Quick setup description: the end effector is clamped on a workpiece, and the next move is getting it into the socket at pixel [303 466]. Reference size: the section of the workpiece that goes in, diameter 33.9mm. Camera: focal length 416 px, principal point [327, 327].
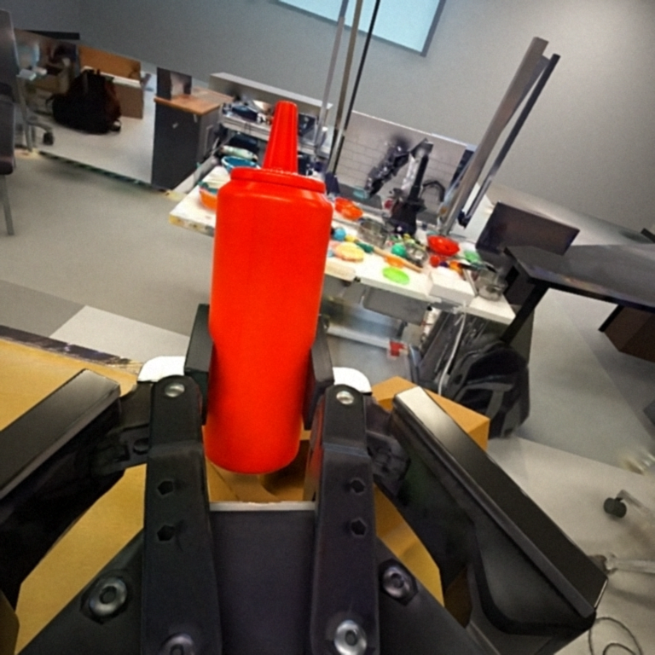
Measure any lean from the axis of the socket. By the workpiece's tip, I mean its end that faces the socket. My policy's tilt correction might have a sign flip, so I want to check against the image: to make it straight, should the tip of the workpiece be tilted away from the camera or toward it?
The tip should be tilted away from the camera.

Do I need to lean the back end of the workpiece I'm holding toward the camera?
Yes.

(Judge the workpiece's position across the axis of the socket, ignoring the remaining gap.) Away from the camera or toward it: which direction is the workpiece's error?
Toward the camera.
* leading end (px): [250, 448]
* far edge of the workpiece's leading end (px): [250, 425]
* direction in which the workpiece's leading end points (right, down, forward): [-0.14, 0.96, 0.26]
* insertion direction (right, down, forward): [0.03, 0.94, 0.34]
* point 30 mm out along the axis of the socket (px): [299, 397]
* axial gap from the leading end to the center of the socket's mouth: 15.0 mm
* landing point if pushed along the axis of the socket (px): [254, 483]
